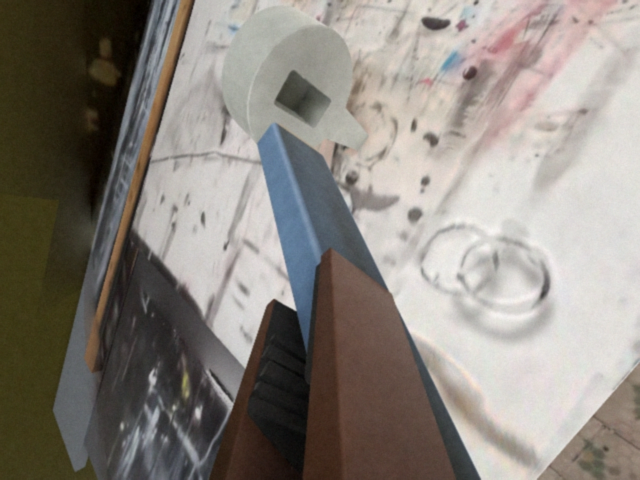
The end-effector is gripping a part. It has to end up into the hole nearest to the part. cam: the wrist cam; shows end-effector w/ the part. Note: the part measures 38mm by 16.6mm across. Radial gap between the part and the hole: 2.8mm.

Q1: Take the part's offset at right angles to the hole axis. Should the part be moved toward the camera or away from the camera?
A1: away from the camera
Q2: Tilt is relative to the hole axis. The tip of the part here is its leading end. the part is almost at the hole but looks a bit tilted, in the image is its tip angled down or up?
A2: its tip is angled up.
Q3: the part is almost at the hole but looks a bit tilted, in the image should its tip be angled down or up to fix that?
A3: its tip should be angled down.
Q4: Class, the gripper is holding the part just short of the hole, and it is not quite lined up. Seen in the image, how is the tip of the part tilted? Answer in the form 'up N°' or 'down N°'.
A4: up 12°
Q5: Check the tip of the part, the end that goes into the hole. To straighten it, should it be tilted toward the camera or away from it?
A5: Toward the camera
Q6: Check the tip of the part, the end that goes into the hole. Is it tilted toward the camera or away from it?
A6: Away from it
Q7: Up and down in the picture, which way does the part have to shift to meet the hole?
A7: Up
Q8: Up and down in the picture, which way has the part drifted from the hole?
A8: Down
